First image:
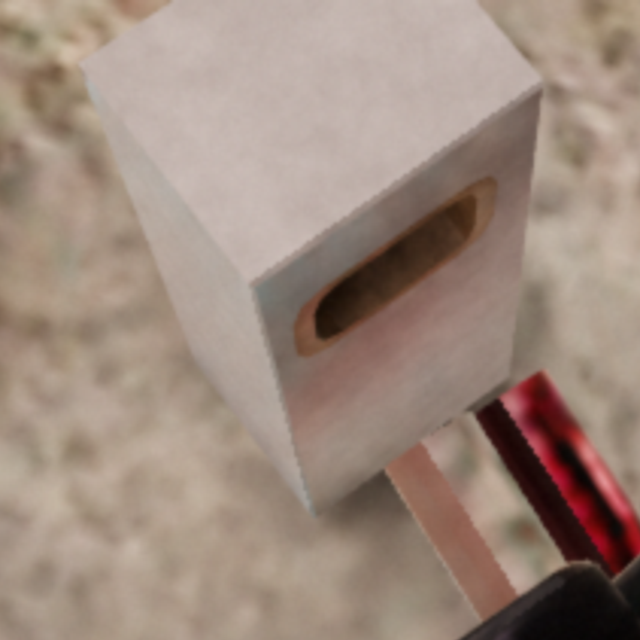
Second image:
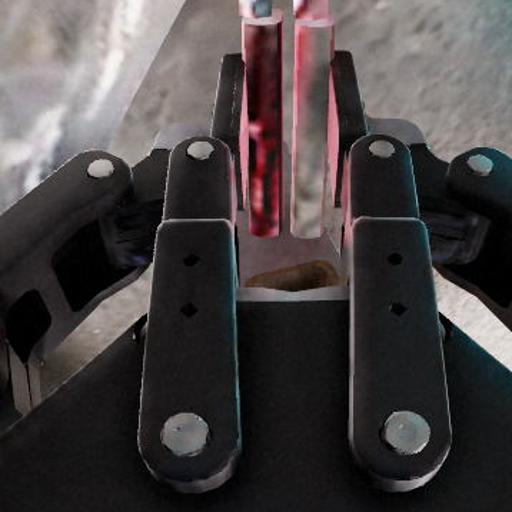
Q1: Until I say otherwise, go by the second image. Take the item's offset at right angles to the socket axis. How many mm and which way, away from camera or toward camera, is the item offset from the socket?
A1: 14.0 mm away from the camera.
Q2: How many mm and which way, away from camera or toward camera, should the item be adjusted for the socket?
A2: 14.0 mm toward the camera.
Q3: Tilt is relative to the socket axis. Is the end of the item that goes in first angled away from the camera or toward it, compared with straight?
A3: toward
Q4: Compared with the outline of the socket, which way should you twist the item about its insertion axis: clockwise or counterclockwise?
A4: Twist it counterclockwise.
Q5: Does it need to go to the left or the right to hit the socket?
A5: right
